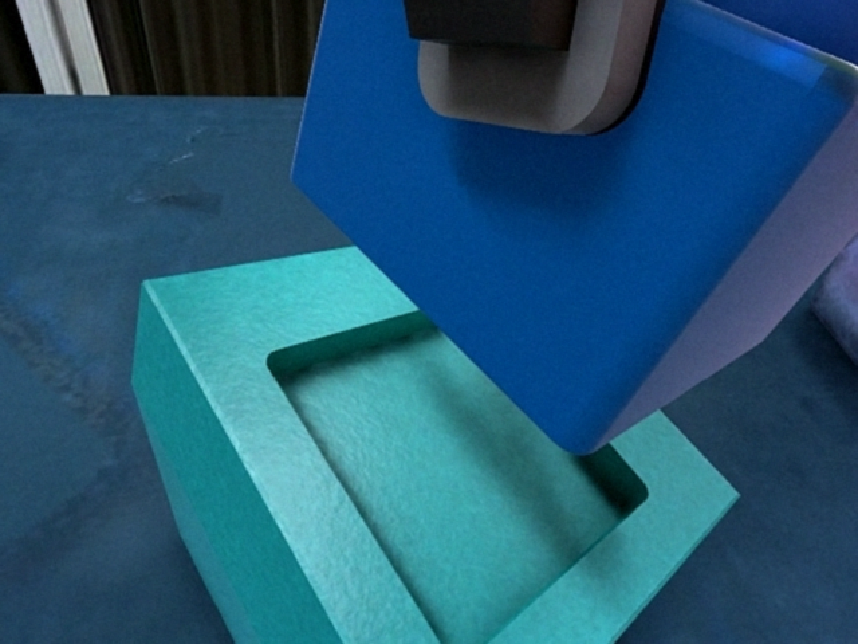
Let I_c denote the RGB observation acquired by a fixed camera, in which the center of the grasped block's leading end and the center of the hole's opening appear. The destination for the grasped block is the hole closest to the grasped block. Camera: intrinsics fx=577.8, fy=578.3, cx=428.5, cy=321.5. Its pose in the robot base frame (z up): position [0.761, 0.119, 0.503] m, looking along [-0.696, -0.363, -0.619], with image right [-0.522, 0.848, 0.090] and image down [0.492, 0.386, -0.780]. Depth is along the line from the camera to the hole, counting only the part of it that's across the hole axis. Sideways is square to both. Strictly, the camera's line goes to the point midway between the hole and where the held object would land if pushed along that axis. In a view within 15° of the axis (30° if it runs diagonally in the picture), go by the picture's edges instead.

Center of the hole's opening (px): (471, 429)
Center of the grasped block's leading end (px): (538, 261)
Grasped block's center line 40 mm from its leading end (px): (665, 17)
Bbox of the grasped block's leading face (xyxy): [281, 167, 766, 465]
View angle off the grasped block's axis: 66°
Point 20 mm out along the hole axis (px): (517, 372)
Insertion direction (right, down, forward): [-0.39, 0.66, 0.64]
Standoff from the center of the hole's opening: 40.0 mm
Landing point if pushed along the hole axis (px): (444, 395)

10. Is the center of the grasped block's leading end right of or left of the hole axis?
Left

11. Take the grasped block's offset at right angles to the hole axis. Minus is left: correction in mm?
8.9 mm

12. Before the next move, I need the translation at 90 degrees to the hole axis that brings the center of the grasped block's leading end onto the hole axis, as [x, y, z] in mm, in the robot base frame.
[2.9, 8.6, -2.6]

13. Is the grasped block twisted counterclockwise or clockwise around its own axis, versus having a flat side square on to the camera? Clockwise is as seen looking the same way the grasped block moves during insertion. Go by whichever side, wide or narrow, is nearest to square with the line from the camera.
Clockwise

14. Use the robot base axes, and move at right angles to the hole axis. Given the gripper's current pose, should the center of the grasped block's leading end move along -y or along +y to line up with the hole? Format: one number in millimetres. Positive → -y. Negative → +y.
-8.6

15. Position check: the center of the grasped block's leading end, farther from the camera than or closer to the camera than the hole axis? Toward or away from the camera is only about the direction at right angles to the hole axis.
Farther

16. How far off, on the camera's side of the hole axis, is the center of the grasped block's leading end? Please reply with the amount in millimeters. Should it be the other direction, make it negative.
-3.2

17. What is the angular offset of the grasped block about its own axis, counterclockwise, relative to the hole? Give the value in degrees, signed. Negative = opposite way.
-1

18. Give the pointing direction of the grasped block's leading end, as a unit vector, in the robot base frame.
[0.15, -0.18, -0.97]

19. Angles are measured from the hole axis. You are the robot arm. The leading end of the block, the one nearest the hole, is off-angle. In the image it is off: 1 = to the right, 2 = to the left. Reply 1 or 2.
1
